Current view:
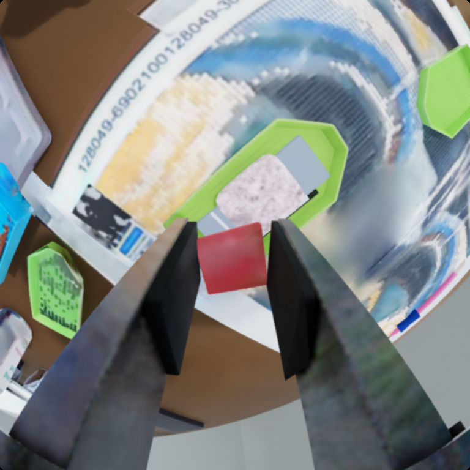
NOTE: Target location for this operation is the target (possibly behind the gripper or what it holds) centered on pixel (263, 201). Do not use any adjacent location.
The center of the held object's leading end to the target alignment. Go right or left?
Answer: right
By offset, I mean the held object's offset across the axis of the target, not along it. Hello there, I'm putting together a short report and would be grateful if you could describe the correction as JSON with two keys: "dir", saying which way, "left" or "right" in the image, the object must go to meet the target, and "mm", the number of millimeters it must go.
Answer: {"dir": "right", "mm": 18.5}
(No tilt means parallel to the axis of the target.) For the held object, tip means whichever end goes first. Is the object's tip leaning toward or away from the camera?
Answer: It's leaning away from the camera.
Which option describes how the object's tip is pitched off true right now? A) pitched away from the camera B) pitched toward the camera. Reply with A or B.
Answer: A
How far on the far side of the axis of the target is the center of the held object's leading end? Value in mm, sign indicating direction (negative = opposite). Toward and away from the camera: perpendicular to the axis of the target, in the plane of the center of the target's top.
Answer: 4.3
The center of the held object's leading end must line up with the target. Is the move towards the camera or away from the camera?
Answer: towards
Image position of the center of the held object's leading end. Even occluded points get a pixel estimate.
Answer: (232, 259)
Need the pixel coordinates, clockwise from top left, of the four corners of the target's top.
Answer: (214, 202), (271, 154), (307, 200), (254, 243)
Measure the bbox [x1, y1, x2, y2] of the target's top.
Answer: [214, 154, 307, 243]
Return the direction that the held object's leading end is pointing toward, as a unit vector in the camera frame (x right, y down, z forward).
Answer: [-0.01, -0.39, 0.92]
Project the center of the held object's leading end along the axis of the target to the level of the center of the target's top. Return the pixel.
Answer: (227, 222)
